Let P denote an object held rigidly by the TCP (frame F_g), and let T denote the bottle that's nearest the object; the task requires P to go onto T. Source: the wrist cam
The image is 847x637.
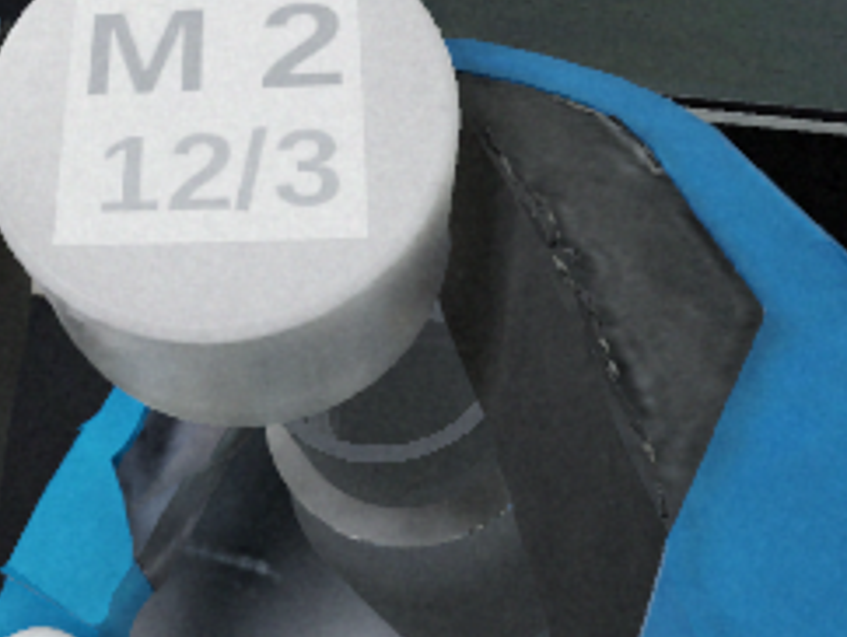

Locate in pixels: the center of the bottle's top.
(385, 332)
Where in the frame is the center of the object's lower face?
(245, 226)
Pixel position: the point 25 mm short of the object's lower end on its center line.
(214, 113)
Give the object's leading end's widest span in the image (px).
406 px
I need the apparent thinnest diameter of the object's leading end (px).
374 px
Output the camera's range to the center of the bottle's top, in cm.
14.8 cm
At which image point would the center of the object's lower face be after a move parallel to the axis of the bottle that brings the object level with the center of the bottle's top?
(316, 356)
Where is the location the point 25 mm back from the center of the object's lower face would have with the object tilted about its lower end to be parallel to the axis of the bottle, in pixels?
(169, 87)
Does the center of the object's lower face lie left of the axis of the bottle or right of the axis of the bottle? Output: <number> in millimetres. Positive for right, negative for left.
-9
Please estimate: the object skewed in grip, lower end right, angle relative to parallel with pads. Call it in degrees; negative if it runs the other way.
2
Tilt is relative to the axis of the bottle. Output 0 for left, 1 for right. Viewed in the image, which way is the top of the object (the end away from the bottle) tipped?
1
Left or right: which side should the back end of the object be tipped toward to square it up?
Left
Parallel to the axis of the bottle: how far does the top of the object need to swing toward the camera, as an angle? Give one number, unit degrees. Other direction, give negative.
-9
